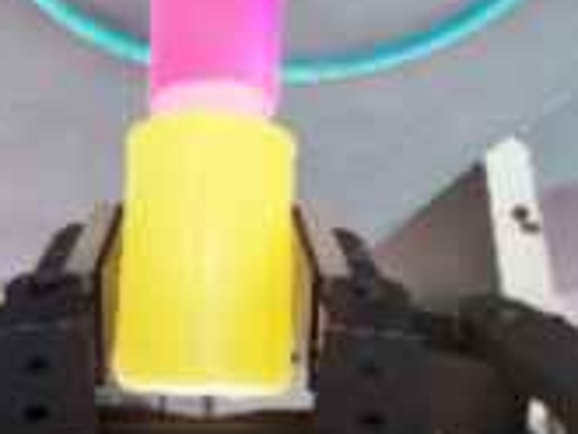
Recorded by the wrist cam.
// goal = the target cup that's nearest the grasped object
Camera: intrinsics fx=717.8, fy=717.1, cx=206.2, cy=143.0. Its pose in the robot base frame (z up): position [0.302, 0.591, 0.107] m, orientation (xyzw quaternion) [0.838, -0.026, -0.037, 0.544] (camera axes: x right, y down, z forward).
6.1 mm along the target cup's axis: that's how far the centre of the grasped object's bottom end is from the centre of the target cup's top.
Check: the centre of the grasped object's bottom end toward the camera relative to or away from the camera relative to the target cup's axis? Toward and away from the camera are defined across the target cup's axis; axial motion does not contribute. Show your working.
Leading end at [210, 146], target cup at [212, 112]
Gap along the axis ≈ 6.1 mm
Pushed straight on, it lands at [211, 121]
Its miss has a component of 9.2 px away from the camera
Scale that way ≈ 1.97 px/mm
Offset = 9.2 / 1.97 = 4.7 mm
Answer: away

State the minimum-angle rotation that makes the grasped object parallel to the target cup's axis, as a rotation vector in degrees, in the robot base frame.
[-1, 0, 0]

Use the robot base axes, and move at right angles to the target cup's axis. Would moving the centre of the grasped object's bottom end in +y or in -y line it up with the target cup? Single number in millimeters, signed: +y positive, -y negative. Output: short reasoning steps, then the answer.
Move right ≈ 0.2 mm, along [1.00, -0.09, 0.00]
Move away from the camera ≈ -4.7 mm, along [-0.09, -1.00, 0.00]
y: 0.2 × -0.09 + -4.7 × -1.0 = 4.7 mm
Answer: 4.7

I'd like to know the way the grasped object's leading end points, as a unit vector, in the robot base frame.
[0.00, 0.02, -1.00]

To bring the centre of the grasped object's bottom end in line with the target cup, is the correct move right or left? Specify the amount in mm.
right, 0.2 mm
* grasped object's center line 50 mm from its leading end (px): [201, 382]
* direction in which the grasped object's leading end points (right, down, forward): [0.04, -0.92, 0.39]
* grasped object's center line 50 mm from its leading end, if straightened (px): [202, 382]
